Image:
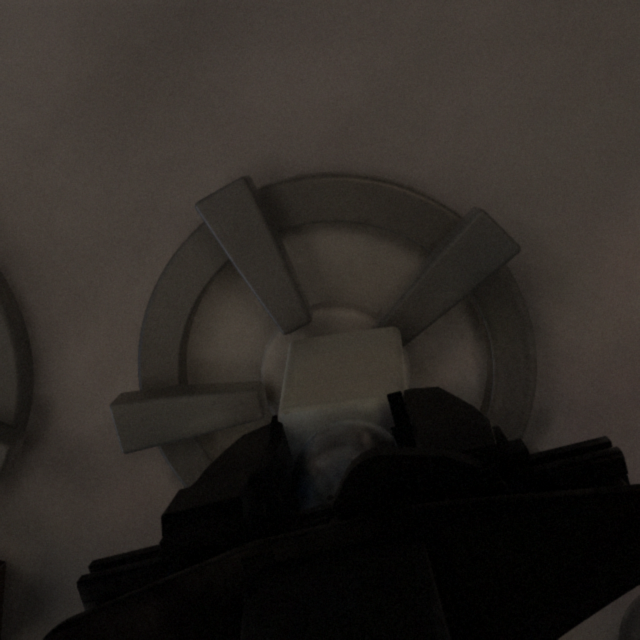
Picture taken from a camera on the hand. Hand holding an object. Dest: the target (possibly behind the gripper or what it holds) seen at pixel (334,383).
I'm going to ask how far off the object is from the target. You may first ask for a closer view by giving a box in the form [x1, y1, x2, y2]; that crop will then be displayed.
[180, 290, 430, 540]
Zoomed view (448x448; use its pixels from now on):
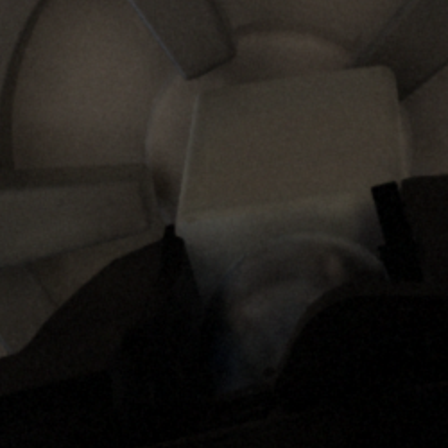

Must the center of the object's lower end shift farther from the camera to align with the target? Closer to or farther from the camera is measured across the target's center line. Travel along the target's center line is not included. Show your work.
Leading end at [306, 171], target at [277, 167]
Gap along the axis ≈ 12.5 mm
Pushed straight on, it lands at [306, 148]
Its miss has a component of 20.2 px closer to the camera
Scale that way ≈ 5.32 px/mm
Offset = 20.2 / 5.32 = 3.8 mm
Answer: Yes

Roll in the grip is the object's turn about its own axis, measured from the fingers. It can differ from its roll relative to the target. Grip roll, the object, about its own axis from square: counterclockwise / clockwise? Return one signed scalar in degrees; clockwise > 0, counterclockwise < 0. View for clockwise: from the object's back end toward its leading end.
+7

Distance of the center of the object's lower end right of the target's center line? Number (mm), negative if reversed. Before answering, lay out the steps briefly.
Leading end at [306, 171], target at [277, 167]
Gap along the axis ≈ 12.5 mm
Pushed straight on, it lands at [306, 148]
Its miss has a component of 29.0 px right
Scale that way ≈ 5.6 px/mm
Offset = 29.0 / 5.6 = 5.2 mm
Answer: +5.2

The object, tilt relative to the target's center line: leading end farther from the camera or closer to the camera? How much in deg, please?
0 degrees
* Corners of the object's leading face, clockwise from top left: [193, 89], [393, 62], [418, 251], [224, 275]
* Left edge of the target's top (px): [177, 163]
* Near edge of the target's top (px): [280, 70]
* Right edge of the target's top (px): [377, 171]
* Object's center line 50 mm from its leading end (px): [303, 295]
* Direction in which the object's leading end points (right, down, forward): [0.05, -0.23, 0.97]
